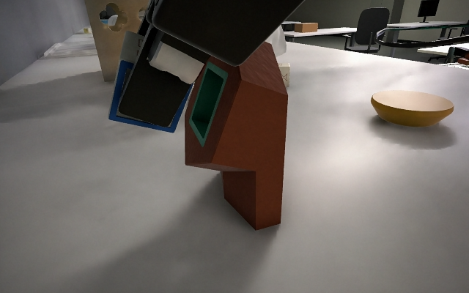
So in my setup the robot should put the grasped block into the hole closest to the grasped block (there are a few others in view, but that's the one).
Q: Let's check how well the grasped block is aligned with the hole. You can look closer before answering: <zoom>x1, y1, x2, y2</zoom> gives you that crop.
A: <zoom>80, 0, 250, 170</zoom>
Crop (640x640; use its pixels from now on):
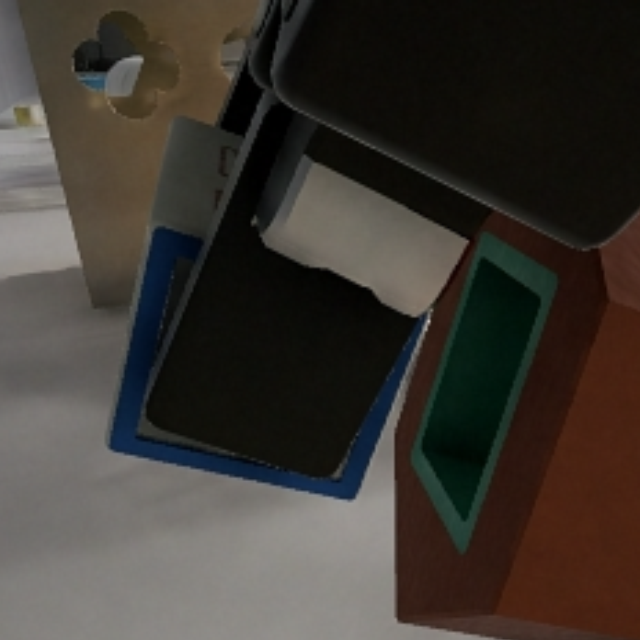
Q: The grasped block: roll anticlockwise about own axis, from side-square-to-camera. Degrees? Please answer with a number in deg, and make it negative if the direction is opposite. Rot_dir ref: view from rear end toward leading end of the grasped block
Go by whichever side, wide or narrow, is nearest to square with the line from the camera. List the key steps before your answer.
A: Across its leading end, its midline runs from (352, 437) to (424, 244)
Square to the camera, that would run from (358, 458) to (414, 231)
So it's rolled about 29° clockwise
Answer: -29
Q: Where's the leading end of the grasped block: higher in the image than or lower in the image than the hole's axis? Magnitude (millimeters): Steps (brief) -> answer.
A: Leading end at (386, 346), hole at (473, 382)
Gap along the axis ≈ 13.7 mm
Pushed straight in, it lands at (483, 374)
Its miss has a component of 9.5 px toward the top of the picture
Scale that way ≈ 7.34 px/mm
Offset = 9.5 / 7.34 = 1.3 mm
Answer: higher, 1.3 mm
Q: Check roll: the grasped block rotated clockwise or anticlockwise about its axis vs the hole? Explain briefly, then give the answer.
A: Across its leading end, its midline runs from (352, 437) to (424, 244)
Matched to the hole, that would run from (355, 453) to (419, 232)
So it's rolled about 18° clockwise
Answer: clockwise
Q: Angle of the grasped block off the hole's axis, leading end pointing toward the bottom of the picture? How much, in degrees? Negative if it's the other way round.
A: 0
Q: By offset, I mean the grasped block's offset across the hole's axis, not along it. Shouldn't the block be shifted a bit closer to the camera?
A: No
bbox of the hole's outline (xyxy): [419, 254, 543, 525]
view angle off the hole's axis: 72°
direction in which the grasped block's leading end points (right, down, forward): [0.89, 0.18, 0.43]
